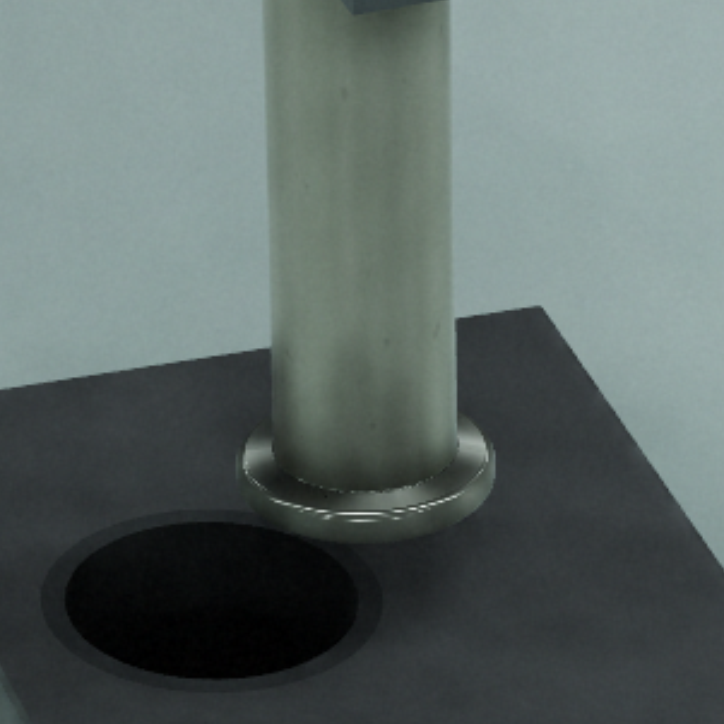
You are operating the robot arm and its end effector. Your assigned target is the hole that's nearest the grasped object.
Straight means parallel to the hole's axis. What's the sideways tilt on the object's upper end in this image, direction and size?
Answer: Left, 2°
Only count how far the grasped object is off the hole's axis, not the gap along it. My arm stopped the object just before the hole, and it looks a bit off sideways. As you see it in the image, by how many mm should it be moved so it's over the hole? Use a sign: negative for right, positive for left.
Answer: +11.1 mm
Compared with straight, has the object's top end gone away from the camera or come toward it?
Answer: Away
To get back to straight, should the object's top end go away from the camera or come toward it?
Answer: Toward
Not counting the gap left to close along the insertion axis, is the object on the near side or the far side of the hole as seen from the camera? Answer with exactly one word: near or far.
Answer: far
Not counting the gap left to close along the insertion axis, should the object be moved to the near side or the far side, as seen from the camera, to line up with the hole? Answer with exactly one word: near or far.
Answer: near
